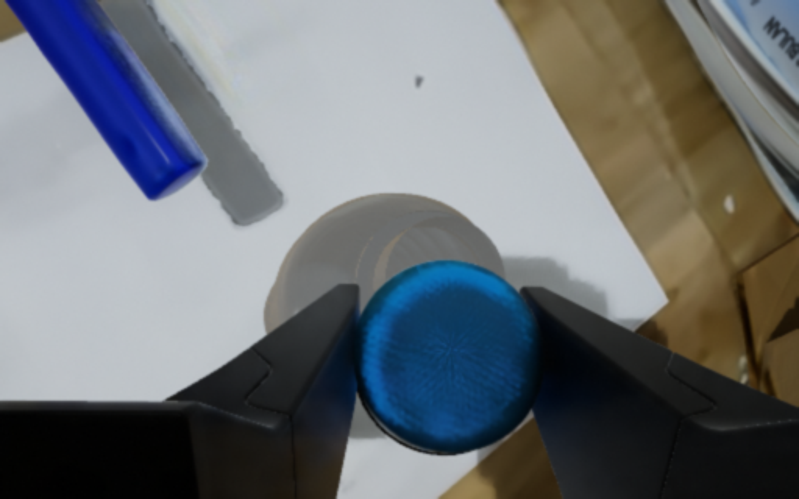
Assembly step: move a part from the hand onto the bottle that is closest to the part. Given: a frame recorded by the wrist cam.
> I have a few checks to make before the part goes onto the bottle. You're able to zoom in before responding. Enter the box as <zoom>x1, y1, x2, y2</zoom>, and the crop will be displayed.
<zoom>230, 109, 620, 499</zoom>
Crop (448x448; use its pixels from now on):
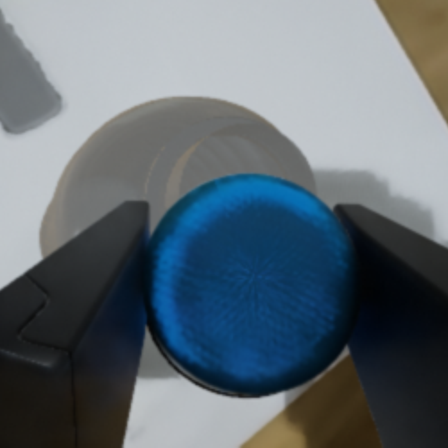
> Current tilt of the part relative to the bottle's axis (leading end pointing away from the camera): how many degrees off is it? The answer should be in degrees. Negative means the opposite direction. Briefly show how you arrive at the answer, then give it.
Leading end at [241, 293]
10 mm back along its center line: [249, 283]
If it were straight, that would be at [265, 300]
The difference has a component of 16.1 px toward the camera
At about 6.33 px/mm, that's 16.1 / 6.33 = 2.5 mm
Its tail end leans asin(2.5 / 10) = 14° that way, so its leading end points away from the camera
Answer: +14
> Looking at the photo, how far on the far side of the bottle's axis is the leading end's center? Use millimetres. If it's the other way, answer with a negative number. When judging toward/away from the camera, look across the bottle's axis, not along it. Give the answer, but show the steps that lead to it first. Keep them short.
Leading end at [241, 293], bottle at [250, 195]
Gap along the axis ≈ 8.2 mm
Pushed straight on, it lands at [224, 288]
Its miss has a component of 18.0 px toward the camera
Scale that way ≈ 5.37 px/mm
Offset = 18.0 / 5.37 = 3.4 mm
Answer: -3.4
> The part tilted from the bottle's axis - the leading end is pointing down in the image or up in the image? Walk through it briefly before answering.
Leading end at [241, 293]
10 mm back along its center line: [249, 283]
If it were straight, that would be at [265, 300]
The difference has a component of 15.8 px up in the image
At about 6.93 px/mm, that's 15.8 / 6.93 = 2.3 mm
Its tail end leans asin(2.3 / 10) = 13° that way, so its leading end points down in the image
Answer: down
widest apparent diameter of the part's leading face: 203 px
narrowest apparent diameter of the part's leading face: 194 px
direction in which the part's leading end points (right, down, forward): [-0.05, 0.33, 0.94]
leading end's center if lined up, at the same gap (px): [268, 194]
